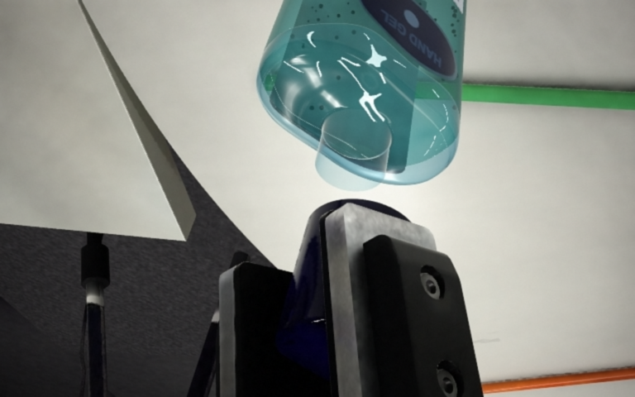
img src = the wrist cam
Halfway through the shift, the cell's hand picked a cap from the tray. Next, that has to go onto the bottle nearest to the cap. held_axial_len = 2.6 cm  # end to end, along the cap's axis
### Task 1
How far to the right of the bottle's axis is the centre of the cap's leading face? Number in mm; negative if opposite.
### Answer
+4.8
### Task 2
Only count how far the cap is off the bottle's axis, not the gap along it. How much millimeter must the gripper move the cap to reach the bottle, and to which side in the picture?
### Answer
4.8 mm to the left
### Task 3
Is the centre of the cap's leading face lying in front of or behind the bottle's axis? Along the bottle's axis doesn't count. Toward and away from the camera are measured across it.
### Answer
Behind
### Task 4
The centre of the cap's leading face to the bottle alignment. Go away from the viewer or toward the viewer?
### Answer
Toward
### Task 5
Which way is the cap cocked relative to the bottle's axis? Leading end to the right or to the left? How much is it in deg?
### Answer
0.8° right
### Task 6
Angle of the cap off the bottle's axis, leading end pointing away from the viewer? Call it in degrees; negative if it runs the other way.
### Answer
+0.8
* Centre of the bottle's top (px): [358, 134]
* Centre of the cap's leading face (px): [362, 235]
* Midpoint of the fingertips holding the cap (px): [323, 256]
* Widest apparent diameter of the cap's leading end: 114 px
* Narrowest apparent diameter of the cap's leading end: 68 px
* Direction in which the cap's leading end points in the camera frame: [0.19, -0.75, 0.63]
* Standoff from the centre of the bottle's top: 24.9 mm
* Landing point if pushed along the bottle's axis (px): [378, 144]
